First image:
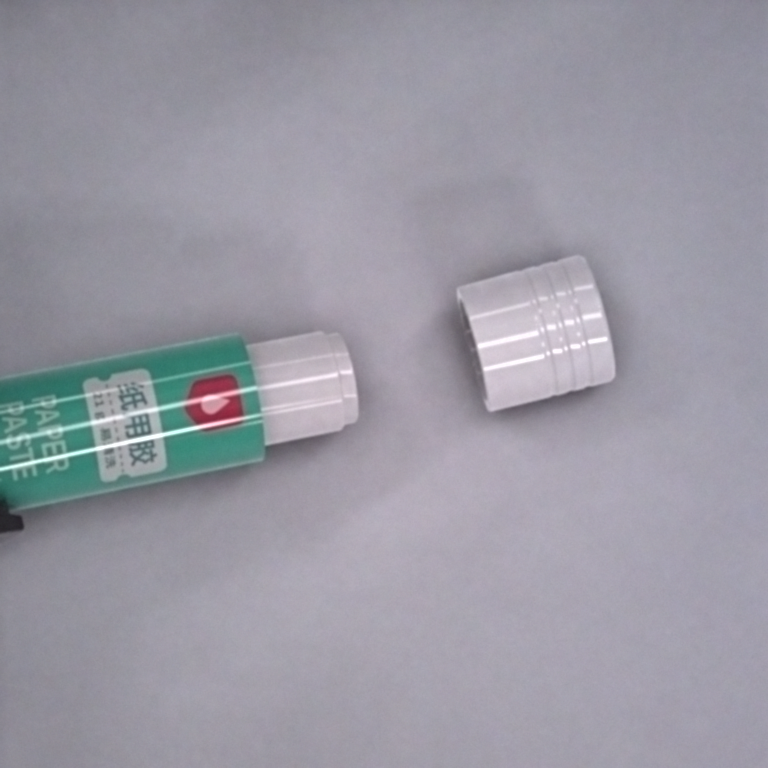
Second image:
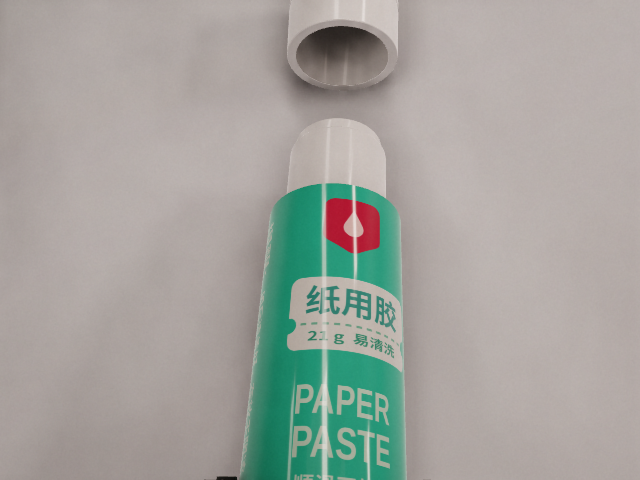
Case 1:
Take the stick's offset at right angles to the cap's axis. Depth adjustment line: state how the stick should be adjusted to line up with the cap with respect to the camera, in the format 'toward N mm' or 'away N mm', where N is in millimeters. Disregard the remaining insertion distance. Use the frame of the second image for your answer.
away 3.2 mm
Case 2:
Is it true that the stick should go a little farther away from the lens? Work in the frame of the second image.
Yes
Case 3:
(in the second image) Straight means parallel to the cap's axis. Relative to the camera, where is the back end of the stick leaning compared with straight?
Toward the camera
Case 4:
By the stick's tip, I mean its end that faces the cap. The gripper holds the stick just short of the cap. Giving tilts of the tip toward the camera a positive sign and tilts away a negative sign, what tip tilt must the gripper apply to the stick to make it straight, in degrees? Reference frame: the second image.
+11.4°
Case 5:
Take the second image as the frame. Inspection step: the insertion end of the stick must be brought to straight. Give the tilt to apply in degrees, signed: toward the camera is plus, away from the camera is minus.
11.4°
